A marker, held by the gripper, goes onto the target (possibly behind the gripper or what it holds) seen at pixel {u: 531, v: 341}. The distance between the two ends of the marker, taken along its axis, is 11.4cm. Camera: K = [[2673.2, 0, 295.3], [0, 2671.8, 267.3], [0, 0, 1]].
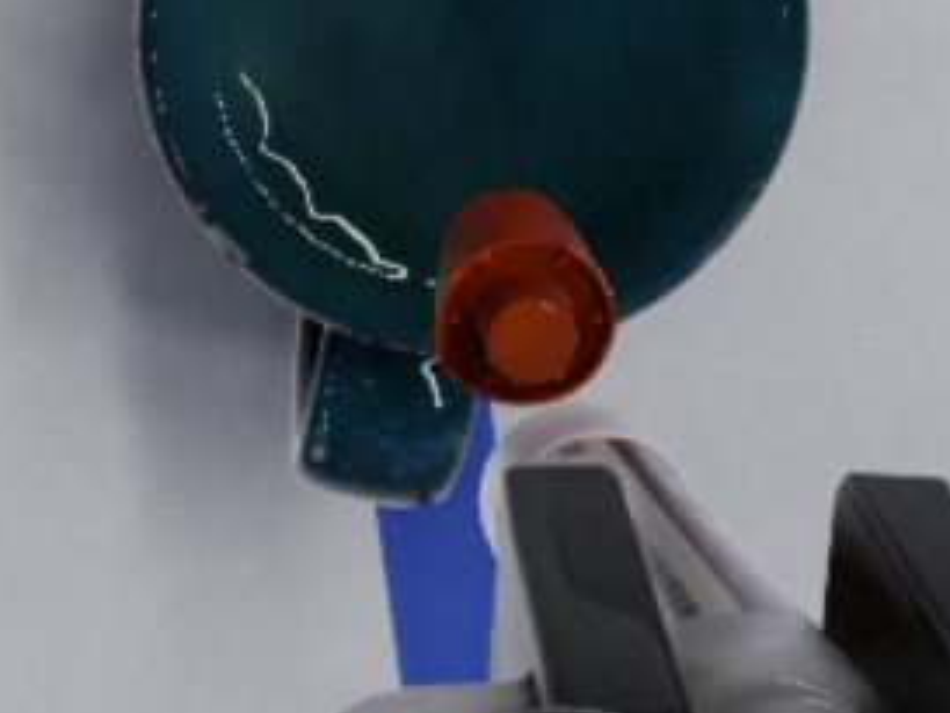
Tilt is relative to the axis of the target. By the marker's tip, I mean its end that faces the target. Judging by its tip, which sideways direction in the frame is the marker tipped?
Left
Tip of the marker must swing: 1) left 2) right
2
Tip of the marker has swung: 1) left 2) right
1
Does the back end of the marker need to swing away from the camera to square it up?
Yes
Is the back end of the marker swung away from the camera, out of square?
No
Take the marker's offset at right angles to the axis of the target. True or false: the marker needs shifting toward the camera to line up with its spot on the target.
True
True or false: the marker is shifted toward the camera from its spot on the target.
False
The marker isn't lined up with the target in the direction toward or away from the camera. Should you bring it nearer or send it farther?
Nearer
